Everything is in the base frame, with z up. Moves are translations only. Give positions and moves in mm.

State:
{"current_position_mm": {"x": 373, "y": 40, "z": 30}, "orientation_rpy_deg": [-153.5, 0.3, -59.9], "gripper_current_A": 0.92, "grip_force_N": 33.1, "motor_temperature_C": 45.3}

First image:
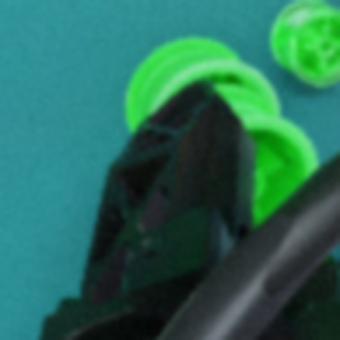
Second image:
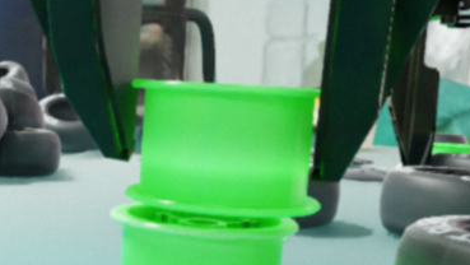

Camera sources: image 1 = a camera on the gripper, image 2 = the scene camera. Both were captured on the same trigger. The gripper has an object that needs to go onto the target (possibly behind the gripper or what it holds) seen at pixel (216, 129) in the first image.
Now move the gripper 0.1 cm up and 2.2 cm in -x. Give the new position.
{"x": 351, "y": 40, "z": 31}

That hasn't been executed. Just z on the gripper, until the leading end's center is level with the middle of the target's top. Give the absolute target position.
{"x": 373, "y": 40, "z": 27}
